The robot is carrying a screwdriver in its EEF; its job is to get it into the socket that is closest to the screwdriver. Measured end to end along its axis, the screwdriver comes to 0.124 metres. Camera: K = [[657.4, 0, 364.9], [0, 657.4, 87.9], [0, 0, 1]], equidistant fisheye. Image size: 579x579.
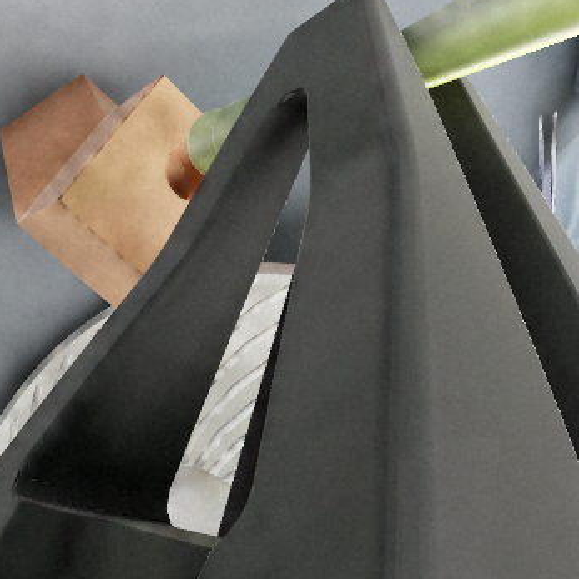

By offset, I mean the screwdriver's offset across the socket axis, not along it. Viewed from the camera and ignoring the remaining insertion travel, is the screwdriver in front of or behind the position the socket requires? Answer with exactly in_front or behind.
in_front
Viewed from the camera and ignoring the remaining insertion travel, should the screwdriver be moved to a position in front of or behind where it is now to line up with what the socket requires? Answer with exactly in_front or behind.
behind
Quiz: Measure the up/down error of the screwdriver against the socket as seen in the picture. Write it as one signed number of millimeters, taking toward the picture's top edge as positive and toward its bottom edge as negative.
+2.3 mm
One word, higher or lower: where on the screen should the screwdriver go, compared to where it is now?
lower
